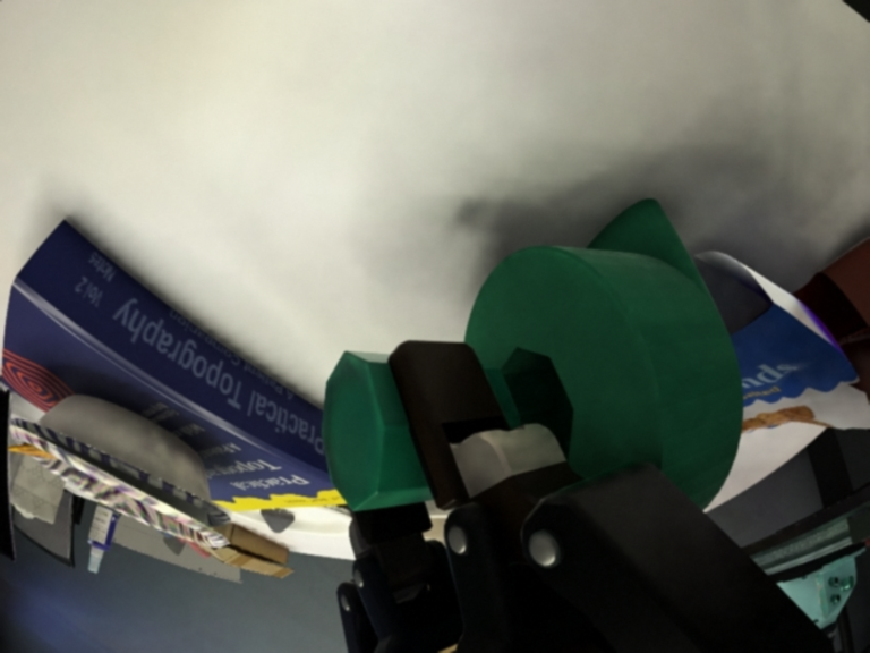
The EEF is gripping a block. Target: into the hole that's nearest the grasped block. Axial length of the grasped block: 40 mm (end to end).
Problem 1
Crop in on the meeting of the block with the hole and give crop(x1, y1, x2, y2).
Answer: crop(270, 180, 680, 590)
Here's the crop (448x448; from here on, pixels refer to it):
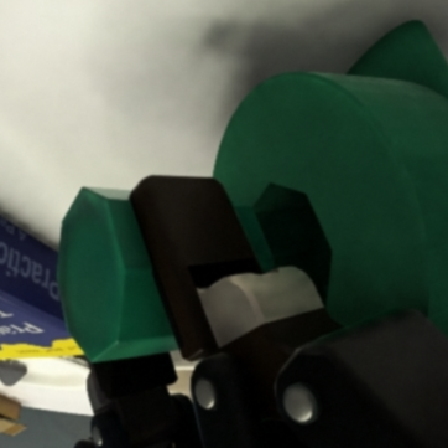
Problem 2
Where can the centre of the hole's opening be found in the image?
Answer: (282, 258)
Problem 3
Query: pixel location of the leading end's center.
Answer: (221, 267)
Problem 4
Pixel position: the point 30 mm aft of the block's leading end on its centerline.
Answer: (121, 271)
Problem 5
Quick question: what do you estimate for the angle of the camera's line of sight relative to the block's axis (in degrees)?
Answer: 51 deg
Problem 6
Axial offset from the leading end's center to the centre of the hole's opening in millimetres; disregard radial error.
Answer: 13.1 mm
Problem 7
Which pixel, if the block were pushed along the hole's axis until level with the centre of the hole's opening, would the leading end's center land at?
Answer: (263, 261)
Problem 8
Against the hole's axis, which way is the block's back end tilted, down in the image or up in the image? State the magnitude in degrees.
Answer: up, 4 deg
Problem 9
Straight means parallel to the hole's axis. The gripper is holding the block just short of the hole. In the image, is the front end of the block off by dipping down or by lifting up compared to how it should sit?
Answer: down
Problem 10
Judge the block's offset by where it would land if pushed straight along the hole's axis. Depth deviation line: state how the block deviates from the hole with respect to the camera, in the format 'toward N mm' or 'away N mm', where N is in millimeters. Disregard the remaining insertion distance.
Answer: away 10.2 mm
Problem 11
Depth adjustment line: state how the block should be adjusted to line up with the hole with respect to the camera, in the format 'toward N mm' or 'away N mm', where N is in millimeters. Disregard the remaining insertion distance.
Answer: toward 10.2 mm
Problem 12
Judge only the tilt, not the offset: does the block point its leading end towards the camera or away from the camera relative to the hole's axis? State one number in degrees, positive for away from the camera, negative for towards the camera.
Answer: 15
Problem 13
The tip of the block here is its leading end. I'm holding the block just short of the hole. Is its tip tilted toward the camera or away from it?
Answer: Away from the camera.
